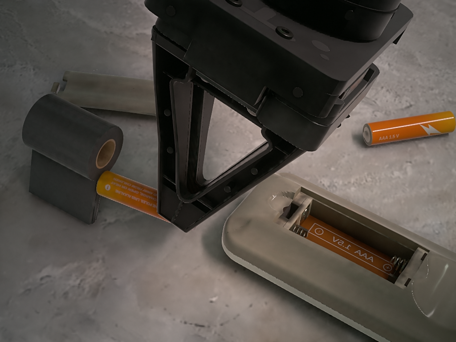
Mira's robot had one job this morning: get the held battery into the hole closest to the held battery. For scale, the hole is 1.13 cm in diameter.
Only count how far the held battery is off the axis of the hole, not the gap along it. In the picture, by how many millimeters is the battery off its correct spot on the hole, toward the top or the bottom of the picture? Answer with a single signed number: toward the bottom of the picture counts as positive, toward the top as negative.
+10.6 mm
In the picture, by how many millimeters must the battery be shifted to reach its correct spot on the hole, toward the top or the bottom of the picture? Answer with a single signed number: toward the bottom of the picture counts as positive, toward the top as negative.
-10.6 mm
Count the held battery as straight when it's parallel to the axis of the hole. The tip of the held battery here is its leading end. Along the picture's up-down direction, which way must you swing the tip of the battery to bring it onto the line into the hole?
Upward
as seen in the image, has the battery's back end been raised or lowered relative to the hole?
it's been raised.
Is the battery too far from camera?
Yes
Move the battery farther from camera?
No
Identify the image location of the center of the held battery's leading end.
(102, 182)
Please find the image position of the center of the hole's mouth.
(105, 153)
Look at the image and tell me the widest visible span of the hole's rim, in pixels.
29 px
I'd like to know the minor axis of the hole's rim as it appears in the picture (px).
13 px
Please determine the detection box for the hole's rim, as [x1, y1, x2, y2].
[97, 140, 114, 166]
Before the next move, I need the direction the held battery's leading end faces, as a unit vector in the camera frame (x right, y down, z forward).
[-0.89, -0.32, 0.33]
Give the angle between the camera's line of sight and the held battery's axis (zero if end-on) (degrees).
64°
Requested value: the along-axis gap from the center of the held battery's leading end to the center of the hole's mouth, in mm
1.0 mm
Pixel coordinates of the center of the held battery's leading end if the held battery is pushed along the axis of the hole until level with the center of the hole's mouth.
(100, 181)
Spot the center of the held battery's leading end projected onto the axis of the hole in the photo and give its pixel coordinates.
(107, 154)
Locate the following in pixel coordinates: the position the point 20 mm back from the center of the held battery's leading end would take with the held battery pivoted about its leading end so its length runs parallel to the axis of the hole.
(143, 203)
